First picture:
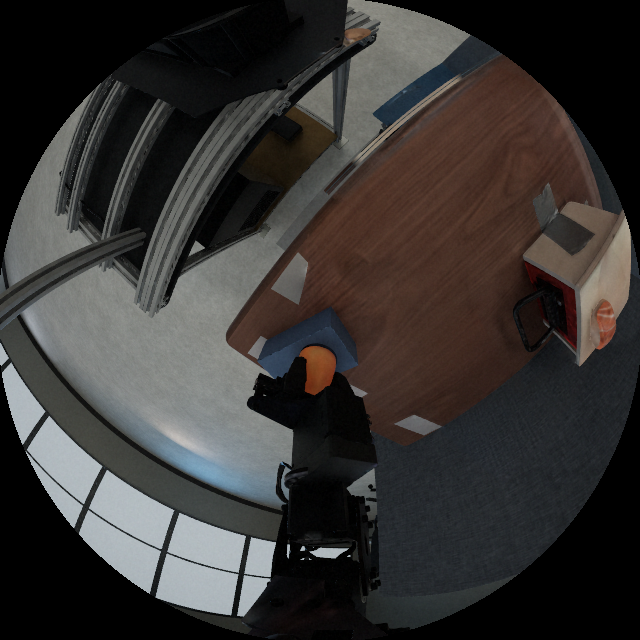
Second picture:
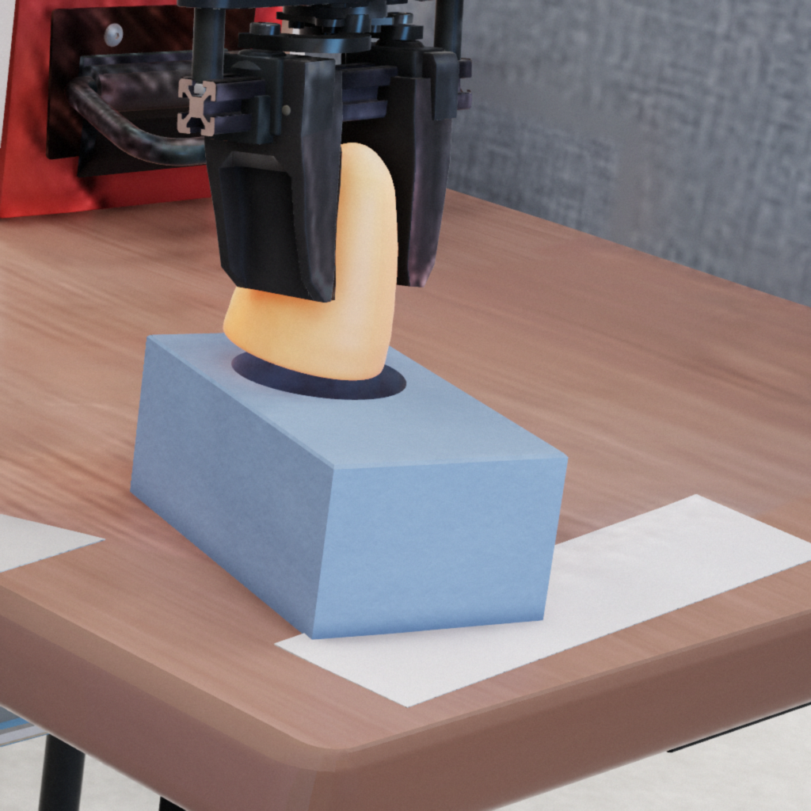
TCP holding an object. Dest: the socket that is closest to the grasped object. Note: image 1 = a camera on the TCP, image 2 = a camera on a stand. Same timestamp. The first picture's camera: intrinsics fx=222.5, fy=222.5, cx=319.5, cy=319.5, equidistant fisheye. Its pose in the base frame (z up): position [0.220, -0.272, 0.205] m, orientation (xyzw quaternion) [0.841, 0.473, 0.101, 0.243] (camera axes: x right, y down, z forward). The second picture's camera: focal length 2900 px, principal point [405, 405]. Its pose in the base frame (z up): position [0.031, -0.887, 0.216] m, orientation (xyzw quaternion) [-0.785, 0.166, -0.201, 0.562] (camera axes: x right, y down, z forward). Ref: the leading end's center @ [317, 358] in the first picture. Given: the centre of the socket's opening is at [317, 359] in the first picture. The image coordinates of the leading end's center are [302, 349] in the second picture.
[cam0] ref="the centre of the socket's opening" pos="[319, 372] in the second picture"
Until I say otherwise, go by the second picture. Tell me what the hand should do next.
Swing the object's back end 8 deg left, pivoting on its leading end. Shift the object 4 mm right. Then push it straight in.
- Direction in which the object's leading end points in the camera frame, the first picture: [0.08, -0.62, 0.78]
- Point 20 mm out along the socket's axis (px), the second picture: [330, 284]
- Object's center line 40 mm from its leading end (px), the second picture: [349, 178]
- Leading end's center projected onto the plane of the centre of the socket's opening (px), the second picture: [299, 370]
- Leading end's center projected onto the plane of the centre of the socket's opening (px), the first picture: [317, 355]
